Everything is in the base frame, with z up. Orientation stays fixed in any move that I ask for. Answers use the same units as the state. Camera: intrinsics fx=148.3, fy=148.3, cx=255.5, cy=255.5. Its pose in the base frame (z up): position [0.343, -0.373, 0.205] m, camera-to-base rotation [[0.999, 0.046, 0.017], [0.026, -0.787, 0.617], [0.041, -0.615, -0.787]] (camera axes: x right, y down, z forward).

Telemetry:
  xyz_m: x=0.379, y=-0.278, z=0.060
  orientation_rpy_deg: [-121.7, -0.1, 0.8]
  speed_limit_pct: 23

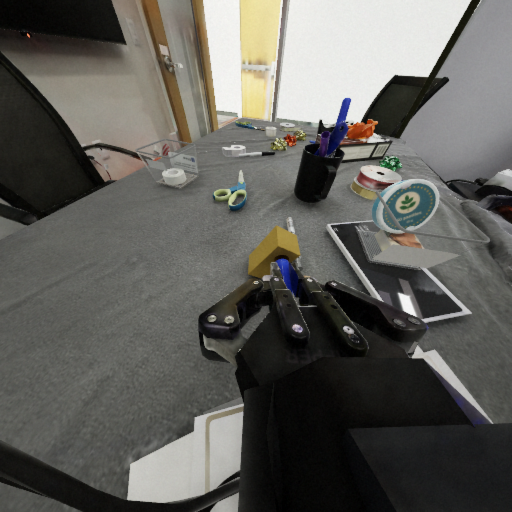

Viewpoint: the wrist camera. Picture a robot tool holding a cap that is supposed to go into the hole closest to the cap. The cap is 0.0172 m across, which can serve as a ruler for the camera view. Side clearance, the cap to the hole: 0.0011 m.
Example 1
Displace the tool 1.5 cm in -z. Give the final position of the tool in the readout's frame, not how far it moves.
x=0.379, y=-0.278, z=0.045
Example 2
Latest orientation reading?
[-121.7, -0.1, 0.8]
